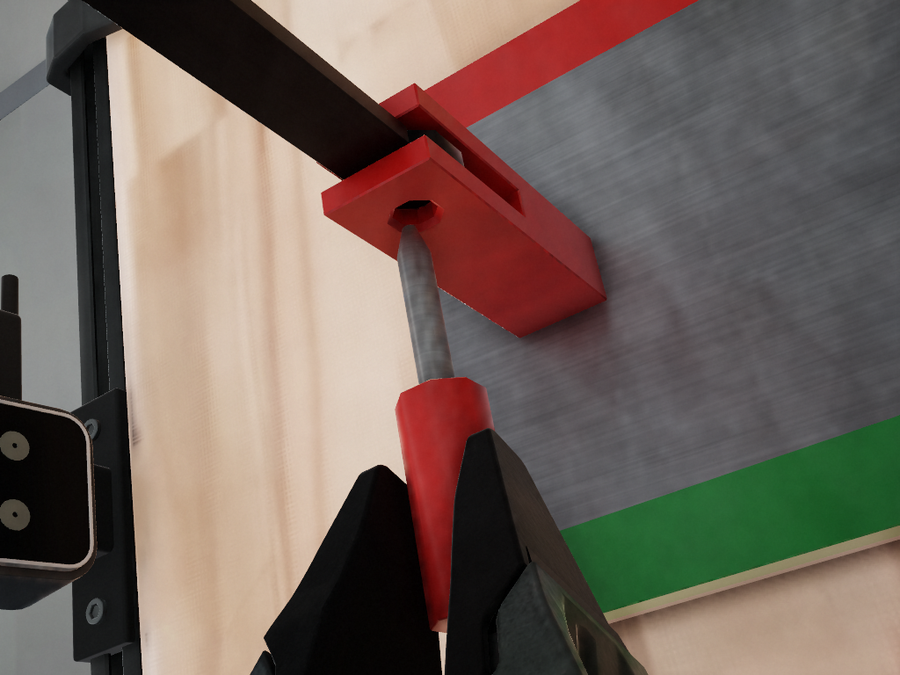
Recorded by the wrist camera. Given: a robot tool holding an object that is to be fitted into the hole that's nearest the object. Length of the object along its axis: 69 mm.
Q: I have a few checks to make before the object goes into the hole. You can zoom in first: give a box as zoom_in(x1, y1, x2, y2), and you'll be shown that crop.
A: zoom_in(280, 140, 510, 370)
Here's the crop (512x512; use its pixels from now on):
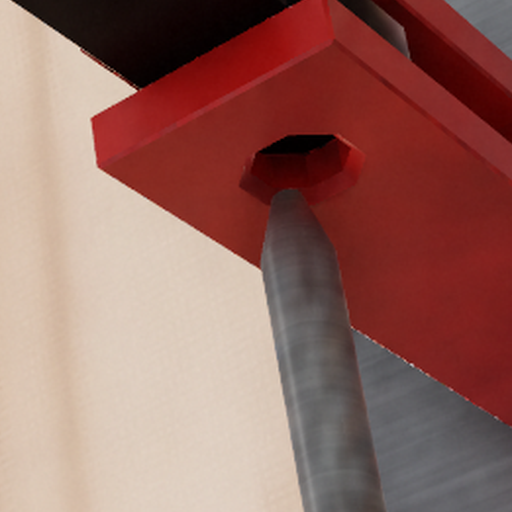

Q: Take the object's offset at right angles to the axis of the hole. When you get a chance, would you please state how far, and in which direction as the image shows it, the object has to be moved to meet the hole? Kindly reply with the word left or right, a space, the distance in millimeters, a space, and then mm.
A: right 2 mm

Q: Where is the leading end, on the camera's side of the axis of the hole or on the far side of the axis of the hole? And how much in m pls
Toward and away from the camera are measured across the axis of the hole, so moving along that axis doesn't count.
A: 0.002 m to the far side

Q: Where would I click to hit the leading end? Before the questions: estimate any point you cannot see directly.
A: x=286, y=195

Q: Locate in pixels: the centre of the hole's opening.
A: x=302, y=170

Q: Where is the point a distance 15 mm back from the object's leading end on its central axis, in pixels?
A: x=316, y=358

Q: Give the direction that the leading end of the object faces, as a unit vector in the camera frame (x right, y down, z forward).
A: [-0.17, -0.87, 0.46]

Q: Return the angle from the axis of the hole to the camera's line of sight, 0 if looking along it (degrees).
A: 56

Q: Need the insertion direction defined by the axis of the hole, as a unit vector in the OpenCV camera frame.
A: [-0.17, -0.88, 0.45]

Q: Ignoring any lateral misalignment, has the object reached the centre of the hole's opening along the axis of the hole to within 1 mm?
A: yes

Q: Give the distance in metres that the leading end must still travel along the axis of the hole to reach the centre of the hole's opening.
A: 0.001 m
